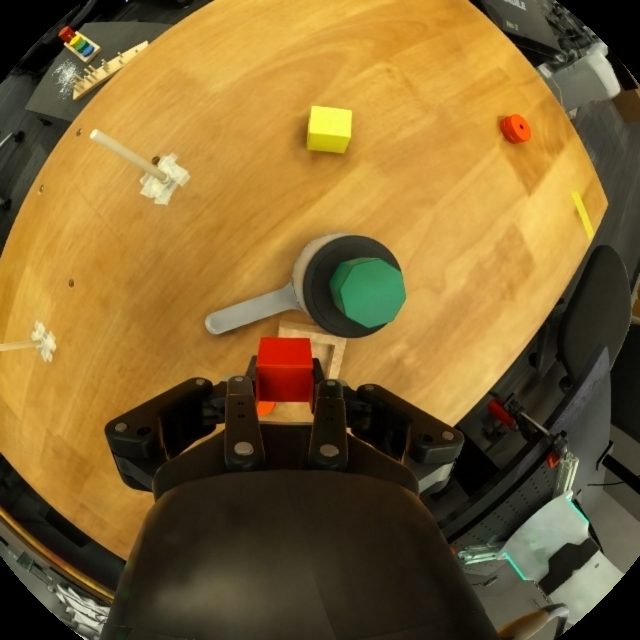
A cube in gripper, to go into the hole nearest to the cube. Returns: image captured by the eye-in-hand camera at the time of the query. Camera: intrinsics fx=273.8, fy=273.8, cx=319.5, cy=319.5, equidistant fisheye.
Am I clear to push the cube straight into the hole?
No. Tilt the cube's back end 13° toward the viewer, pivoting on its leading end. Roll it 8° clockwise, as seen from its back end. Shift the cube 17.9 mm to the right and 22.9 mm away from the viewer. Then slide it straight in.
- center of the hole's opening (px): (309, 360)
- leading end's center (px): (285, 354)
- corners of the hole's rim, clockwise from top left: (290, 338), (335, 344), (327, 381), (284, 375)
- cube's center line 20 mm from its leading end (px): (284, 372)
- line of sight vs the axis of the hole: 22°
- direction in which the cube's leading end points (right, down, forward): [-0.10, -0.44, 0.89]
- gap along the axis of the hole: 40.7 mm
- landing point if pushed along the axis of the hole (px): (285, 337)
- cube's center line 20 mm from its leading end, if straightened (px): (285, 366)
